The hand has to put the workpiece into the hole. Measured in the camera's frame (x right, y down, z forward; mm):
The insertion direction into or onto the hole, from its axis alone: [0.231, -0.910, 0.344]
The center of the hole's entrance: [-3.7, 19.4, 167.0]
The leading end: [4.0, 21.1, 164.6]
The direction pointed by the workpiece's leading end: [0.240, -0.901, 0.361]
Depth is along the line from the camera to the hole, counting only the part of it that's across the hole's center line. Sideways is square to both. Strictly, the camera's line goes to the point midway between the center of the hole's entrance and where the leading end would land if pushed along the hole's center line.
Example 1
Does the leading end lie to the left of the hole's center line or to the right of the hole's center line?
Right
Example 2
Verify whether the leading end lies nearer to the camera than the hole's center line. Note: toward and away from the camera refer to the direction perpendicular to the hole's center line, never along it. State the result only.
Yes
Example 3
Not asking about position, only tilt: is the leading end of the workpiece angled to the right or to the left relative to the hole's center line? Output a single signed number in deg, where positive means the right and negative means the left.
1
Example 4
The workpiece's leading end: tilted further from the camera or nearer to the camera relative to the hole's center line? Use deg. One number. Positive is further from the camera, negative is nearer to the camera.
1
